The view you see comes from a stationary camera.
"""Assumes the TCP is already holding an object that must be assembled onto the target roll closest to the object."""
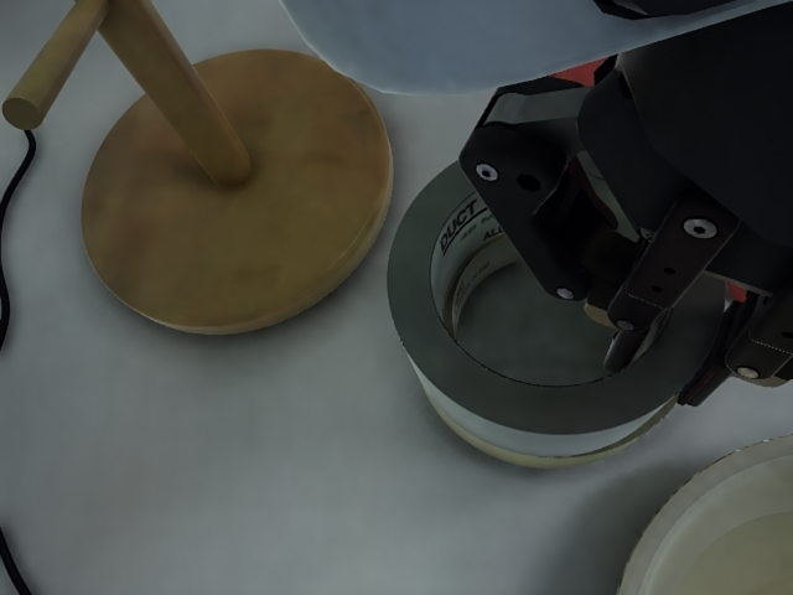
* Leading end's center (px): (541, 319)
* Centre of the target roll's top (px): (548, 310)
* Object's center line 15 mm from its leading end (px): (544, 306)
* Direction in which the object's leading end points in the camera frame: [0.15, 0.37, 0.92]
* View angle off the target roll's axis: 21 degrees
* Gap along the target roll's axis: 0.006 m
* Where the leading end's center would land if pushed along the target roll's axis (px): (540, 324)
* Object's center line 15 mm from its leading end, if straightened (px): (543, 305)

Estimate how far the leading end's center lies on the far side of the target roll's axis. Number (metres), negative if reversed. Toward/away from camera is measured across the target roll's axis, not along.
-0.006

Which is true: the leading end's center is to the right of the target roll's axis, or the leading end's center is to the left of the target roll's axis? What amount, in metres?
Left, 0.002 m

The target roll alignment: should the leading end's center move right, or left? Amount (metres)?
Right, 0.002 m
